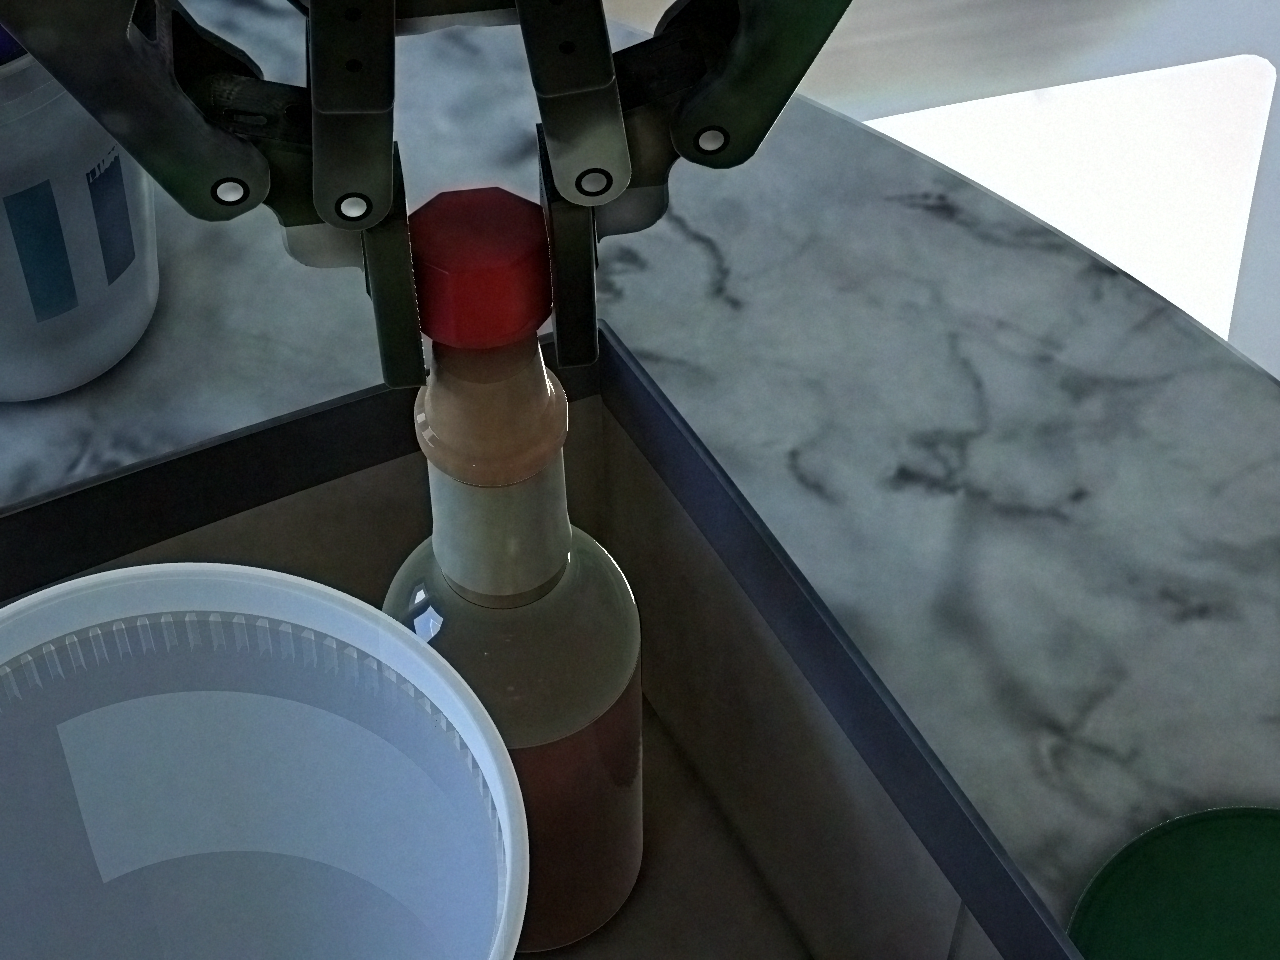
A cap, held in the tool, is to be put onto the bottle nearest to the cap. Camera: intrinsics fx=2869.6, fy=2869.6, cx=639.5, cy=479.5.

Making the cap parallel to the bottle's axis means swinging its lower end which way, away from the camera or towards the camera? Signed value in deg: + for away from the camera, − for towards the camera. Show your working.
Lower end at [481, 303]
10 mm back along its center line: [476, 254]
If it were straight, that would be at [478, 263]
The difference has a component of 10.7 px away from the camera
At about 4.72 px/mm, that's 10.7 / 4.72 = 2.3 mm
Its rear end leans asin(2.3 / 10) = 13° that way, so its lower end points towards the camera
Answer: 13
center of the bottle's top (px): [485, 341]
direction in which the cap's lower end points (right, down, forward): [0.04, 0.76, 0.65]
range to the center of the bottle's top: 47.7 cm
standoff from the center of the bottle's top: 9.7 mm
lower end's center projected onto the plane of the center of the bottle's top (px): [484, 341]
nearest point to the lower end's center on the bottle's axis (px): [482, 304]
